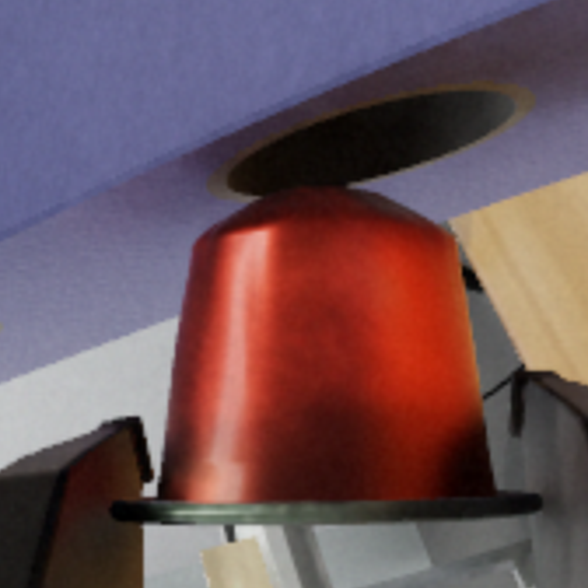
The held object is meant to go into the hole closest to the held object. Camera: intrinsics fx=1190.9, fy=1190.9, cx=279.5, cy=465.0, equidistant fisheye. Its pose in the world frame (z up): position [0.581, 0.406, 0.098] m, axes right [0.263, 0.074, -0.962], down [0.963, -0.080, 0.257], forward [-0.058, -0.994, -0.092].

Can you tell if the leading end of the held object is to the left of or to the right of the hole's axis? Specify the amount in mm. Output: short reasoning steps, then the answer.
Leading end at [320, 200], hole at [372, 146]
Gap along the axis ≈ 4.6 mm
Pushed straight in, it lands at [306, 151]
Its miss has a component of 64.2 px to the left
Scale that way ≈ 11.14 px/mm
Offset = 64.2 / 11.14 = 5.8 mm
Final answer: left, 5.8 mm
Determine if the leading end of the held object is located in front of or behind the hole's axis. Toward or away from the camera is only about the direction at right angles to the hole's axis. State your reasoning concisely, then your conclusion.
Leading end at [320, 200], hole at [372, 146]
Gap along the axis ≈ 4.6 mm
Pushed straight in, it lands at [306, 151]
Its miss has a component of 12.2 px toward the viewer
Scale that way ≈ 2.64 px/mm
Offset = 12.2 / 2.64 = 4.6 mm
Final answer: in front
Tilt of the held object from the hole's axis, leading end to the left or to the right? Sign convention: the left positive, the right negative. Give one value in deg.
-14
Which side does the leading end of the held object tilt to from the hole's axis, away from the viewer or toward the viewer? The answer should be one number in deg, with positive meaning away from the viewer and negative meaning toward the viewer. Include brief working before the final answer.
If it were straight, the held object would be seen about 78° from end-on
It's seen about 77° from end-on
Its back end leans 78 - 77 = 1° toward the viewer, so its leading end points away from the viewer
Final answer: 1
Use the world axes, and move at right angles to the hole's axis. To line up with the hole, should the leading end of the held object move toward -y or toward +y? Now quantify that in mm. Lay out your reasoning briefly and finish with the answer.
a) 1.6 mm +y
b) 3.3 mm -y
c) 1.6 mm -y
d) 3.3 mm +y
Move to the right ≈ 5.8 mm, along [0.01, 0.21, -0.98]
Move away from the viewer ≈ 4.6 mm, along [-0.06, -0.98, -0.21]
y: 5.8 × 0.21 + 4.6 × -0.98 = -3.3 mm
Final answer: b
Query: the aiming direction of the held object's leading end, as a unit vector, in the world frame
[-0.97, 0.07, -0.24]
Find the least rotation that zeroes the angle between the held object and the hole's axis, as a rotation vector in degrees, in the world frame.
[1, 14, 1]
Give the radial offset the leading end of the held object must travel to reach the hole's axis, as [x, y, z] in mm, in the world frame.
[-0.2, -3.3, -6.6]
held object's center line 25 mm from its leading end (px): [326, 487]
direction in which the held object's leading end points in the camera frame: [-0.02, -1.00, 0.00]
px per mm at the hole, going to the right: 10.9
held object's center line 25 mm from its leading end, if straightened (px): [396, 477]
